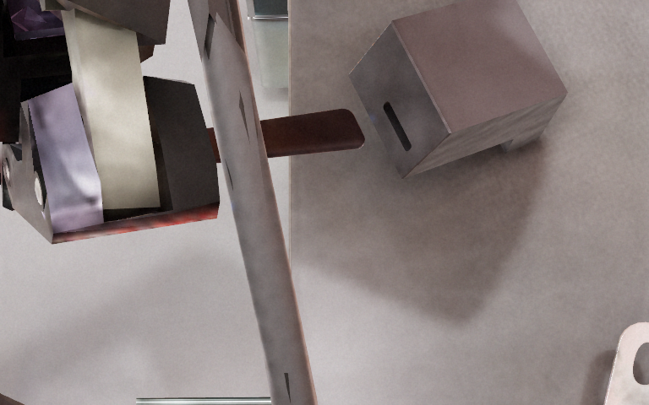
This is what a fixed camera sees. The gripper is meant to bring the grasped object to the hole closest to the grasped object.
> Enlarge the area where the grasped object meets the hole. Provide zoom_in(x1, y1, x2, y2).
zoom_in(230, 0, 480, 250)
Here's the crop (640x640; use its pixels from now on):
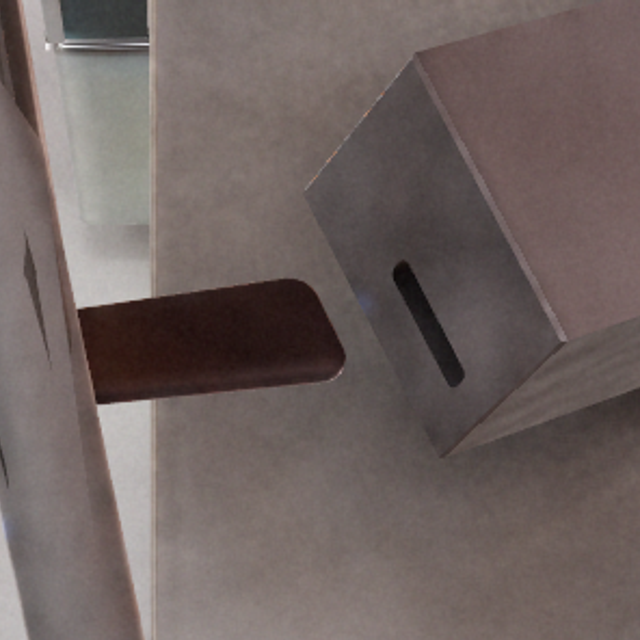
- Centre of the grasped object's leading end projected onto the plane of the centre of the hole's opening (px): (411, 300)
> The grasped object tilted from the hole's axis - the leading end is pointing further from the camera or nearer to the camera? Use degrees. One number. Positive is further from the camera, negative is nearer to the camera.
-6
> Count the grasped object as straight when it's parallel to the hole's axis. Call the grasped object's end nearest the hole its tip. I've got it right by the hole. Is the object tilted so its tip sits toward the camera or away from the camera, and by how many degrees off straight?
Tip toward the camera, 6°
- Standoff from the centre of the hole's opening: 11 mm
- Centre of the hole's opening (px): (428, 323)
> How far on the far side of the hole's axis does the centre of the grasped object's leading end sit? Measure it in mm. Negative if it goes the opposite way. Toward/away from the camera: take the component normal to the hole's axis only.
+2
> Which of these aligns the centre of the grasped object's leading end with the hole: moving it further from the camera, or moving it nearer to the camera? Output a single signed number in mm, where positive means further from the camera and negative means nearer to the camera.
-2
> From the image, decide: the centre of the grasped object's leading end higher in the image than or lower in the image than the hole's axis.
Higher
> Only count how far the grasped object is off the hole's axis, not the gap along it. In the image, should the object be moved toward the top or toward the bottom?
Bottom
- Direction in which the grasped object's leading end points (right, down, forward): [0.91, -0.14, 0.39]
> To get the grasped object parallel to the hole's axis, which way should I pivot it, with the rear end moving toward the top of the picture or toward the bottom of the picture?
Down
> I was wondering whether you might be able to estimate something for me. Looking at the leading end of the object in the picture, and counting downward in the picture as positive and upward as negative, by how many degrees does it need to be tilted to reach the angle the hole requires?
-10°
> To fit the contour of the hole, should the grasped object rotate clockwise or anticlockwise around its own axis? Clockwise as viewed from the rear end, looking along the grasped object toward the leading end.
Clockwise
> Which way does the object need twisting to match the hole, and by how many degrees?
Clockwise, 16°
